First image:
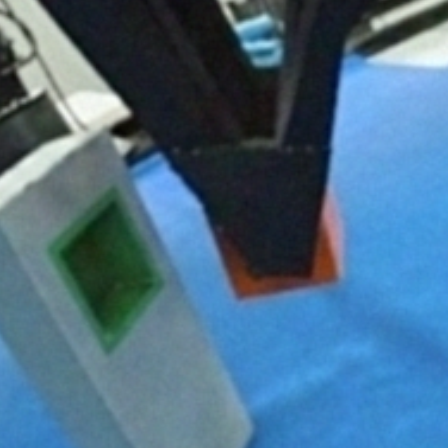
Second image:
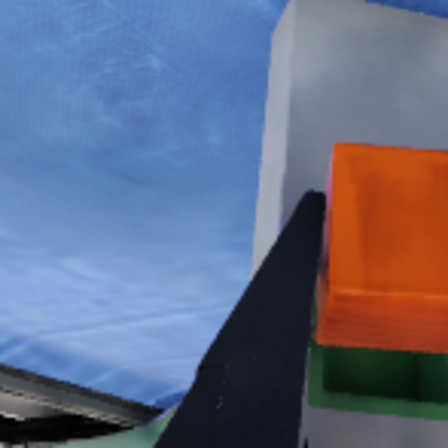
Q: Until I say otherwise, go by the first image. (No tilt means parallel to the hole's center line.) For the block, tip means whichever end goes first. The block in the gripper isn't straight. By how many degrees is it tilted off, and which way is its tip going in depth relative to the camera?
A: 13°, tip toward the camera

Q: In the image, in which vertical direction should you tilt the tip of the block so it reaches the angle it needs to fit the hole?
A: Up

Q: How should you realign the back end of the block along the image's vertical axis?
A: Tilt it down

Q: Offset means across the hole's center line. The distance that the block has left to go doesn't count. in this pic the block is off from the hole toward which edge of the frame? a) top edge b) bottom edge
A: a

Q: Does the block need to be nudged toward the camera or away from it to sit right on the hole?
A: Toward it

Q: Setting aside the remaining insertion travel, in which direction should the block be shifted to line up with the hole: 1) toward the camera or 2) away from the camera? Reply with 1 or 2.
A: 1

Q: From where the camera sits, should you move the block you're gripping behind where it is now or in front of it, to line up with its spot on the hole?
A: In front
